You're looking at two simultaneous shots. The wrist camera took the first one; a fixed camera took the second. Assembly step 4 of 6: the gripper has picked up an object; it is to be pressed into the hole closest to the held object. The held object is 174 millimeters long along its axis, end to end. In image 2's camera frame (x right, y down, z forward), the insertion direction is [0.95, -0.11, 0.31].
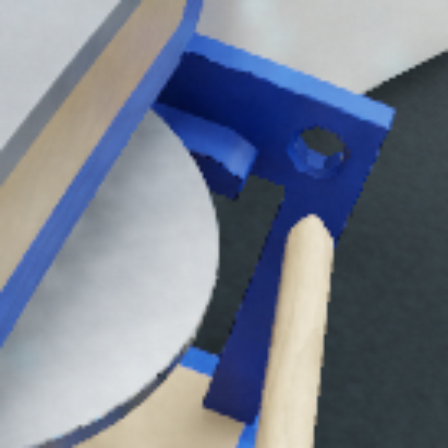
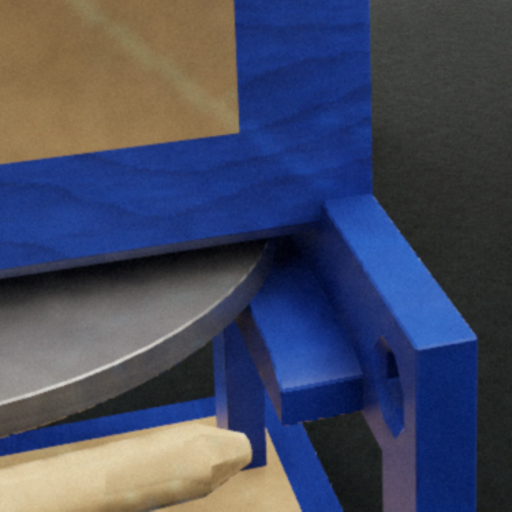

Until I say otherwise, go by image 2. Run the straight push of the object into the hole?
No. Swing the object's tail end 8° to the far side, pivoting on its leading end. Shift the object 4 mm toward the top of the picture and 2 mm to the far side. Then guide it straight in.
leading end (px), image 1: [312, 222]
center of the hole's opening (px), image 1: [318, 151]
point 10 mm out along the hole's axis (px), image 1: [307, 179]
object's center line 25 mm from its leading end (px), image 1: [300, 310]
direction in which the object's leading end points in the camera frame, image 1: [0.14, -0.77, 0.62]
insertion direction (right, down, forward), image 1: [0.28, -0.76, 0.59]
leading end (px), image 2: [247, 448]
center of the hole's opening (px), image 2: [389, 386]
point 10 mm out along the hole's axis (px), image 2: [311, 401]
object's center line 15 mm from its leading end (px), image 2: [125, 478]
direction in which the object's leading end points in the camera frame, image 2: [0.89, -0.10, 0.44]
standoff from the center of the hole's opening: 19 mm
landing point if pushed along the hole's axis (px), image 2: [398, 417]
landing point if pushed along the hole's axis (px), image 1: [332, 166]
